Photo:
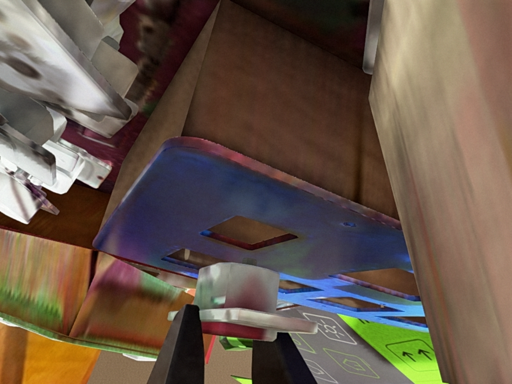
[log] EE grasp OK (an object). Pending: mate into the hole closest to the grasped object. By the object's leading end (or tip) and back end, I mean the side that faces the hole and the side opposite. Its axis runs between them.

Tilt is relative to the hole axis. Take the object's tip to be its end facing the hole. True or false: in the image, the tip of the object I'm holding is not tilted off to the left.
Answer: False
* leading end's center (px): (239, 261)
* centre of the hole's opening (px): (244, 234)
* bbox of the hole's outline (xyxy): [198, 214, 300, 249]
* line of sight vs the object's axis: 79°
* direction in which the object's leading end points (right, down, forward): [0.12, -0.93, 0.36]
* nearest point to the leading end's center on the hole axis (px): (239, 260)
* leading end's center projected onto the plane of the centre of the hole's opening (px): (245, 236)
